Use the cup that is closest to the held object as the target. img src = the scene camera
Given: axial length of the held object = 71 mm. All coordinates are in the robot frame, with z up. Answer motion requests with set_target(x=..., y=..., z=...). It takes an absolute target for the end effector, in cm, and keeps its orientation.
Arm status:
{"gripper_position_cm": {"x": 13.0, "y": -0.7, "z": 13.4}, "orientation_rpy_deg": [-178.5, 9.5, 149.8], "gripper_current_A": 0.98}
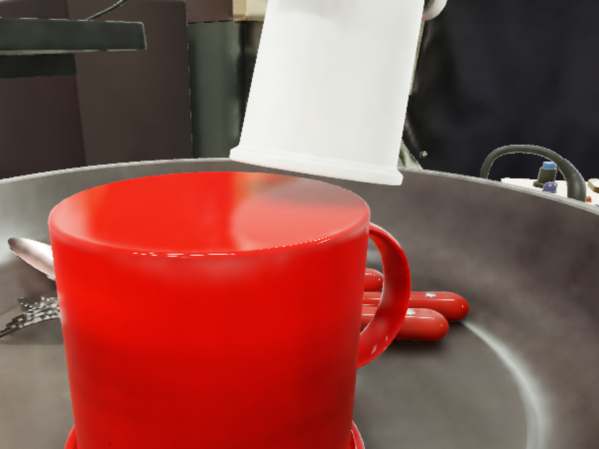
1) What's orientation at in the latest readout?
[-178.5, 9.5, 149.8]
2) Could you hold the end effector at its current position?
set_target(x=13.0, y=-0.7, z=13.4)
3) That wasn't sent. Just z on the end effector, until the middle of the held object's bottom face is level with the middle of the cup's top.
set_target(x=13.0, y=-0.7, z=12.9)
